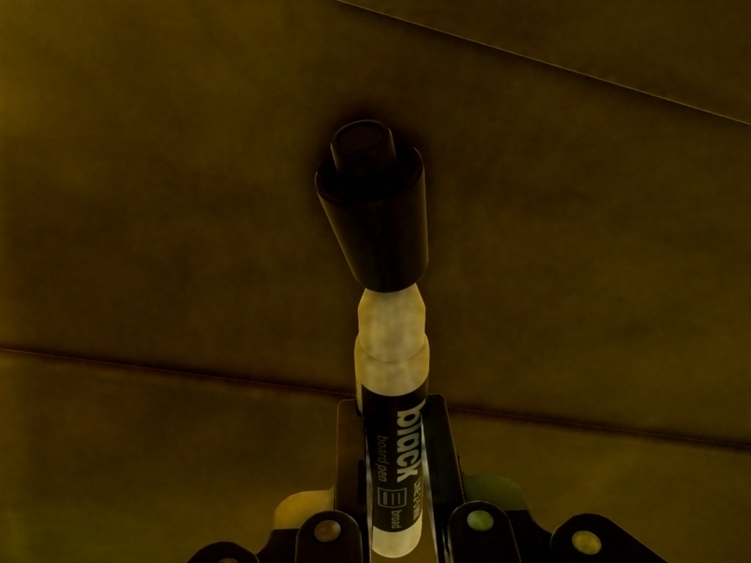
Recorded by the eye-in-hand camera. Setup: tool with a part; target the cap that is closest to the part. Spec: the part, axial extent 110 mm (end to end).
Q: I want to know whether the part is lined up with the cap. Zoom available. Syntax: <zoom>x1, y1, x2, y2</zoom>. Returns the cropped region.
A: <zoom>270, 190, 500, 420</zoom>
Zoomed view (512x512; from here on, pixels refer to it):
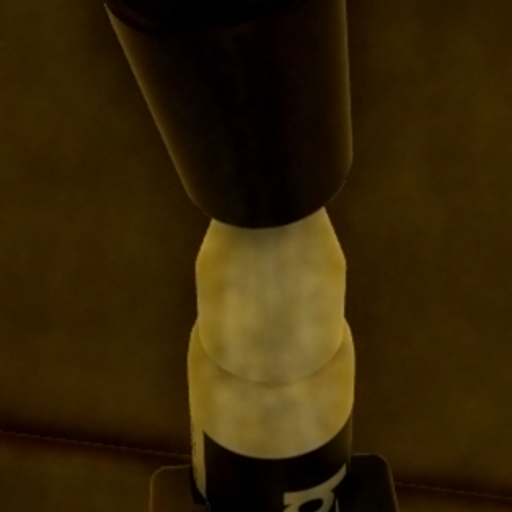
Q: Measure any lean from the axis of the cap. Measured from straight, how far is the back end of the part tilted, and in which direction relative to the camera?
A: 4°, toward the camera
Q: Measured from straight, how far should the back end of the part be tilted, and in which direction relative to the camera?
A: 4°, away from the camera
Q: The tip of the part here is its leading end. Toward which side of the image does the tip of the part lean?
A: Right
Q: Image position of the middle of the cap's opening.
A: (267, 165)
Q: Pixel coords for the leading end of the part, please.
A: (270, 186)
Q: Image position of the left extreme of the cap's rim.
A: (188, 184)
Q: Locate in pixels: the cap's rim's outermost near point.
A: (281, 224)
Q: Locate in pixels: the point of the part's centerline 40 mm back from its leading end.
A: (271, 460)
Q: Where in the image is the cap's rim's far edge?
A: (254, 111)
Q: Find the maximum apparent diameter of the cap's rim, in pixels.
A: 164 px
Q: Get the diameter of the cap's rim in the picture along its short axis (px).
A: 115 px
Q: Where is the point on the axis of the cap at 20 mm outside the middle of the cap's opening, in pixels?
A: (300, 302)
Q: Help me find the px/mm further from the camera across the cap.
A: 7.9
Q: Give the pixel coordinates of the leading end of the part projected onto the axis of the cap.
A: (271, 183)
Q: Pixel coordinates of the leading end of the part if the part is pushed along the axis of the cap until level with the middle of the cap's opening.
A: (266, 168)
